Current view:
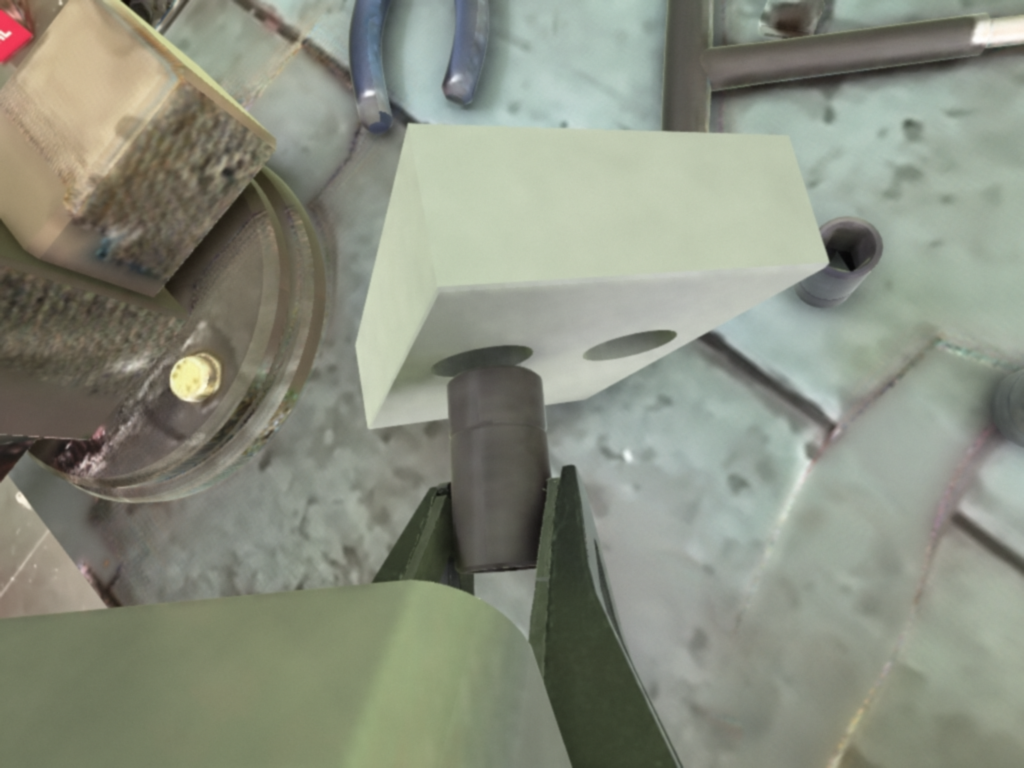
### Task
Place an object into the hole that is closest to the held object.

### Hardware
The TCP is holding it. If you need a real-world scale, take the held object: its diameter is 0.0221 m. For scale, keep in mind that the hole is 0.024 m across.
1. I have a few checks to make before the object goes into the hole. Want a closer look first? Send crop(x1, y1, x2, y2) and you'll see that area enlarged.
crop(260, 280, 660, 680)
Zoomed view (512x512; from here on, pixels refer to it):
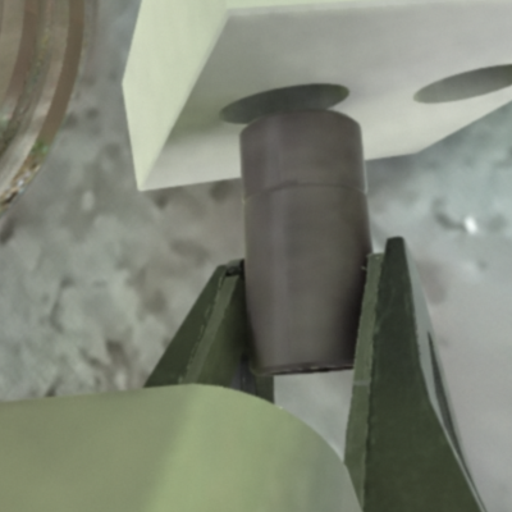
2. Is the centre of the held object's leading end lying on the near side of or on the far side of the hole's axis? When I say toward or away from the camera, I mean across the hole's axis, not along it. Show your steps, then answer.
Leading end at (300, 128), hole at (284, 105)
Gap along the axis ≈ 4.3 mm
Pushed straight in, it lands at (295, 106)
Its miss has a component of 3.2 px to the far side
Scale that way ≈ 1.33 px/mm
Offset = 3.2 / 1.33 = 2.4 mm
Answer: Far side
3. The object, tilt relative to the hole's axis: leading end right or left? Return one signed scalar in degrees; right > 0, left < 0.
7
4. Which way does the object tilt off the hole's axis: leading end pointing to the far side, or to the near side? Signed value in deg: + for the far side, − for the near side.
8
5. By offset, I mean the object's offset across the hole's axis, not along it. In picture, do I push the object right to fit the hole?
No
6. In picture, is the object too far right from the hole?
Yes
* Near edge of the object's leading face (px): (297, 106)
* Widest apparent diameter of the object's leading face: 122 px
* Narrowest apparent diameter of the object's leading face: 41 px
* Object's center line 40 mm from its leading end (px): (316, 355)
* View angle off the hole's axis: 76 degrees
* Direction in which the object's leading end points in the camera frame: [-0.08, -0.94, 0.33]
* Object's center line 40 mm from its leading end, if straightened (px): (343, 351)
